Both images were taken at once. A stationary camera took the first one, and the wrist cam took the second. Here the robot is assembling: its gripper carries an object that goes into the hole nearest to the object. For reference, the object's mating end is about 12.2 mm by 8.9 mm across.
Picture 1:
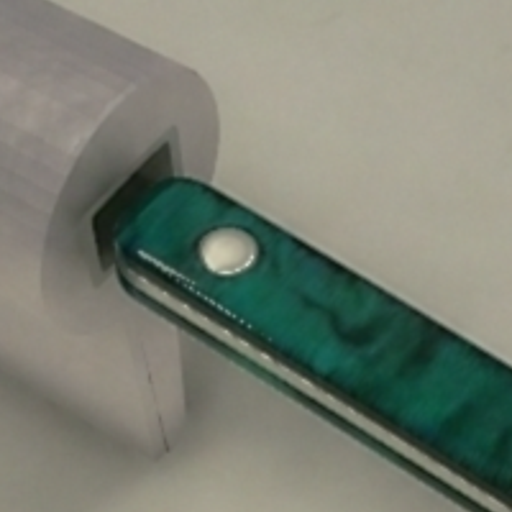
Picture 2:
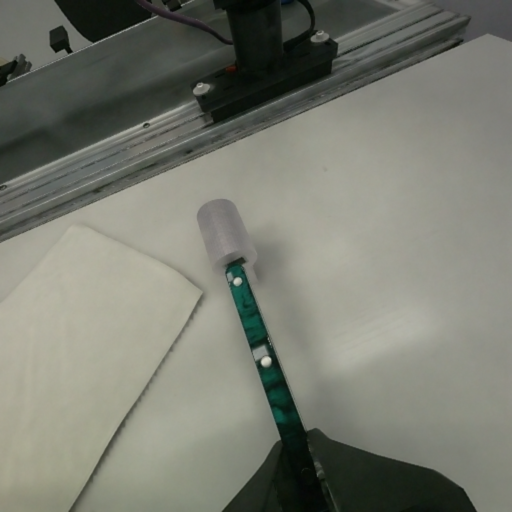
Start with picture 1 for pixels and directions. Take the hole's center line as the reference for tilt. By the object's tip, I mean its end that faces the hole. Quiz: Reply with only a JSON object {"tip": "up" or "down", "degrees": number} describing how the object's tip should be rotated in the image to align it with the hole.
{"tip": "down", "degrees": 4}
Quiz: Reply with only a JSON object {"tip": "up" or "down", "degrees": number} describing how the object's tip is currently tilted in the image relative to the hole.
{"tip": "up", "degrees": 4}
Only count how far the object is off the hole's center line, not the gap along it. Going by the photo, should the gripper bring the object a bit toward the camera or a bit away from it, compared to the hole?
A bit away from the camera, 1 mm.
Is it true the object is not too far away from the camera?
Yes
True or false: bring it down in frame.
False
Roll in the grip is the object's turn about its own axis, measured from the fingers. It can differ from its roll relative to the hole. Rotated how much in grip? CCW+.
+5°
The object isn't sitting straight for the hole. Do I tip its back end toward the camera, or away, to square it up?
Toward
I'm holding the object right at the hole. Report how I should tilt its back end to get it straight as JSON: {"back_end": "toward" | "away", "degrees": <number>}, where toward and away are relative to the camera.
{"back_end": "toward", "degrees": 4}
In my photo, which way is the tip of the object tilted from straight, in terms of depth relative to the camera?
Toward the camera
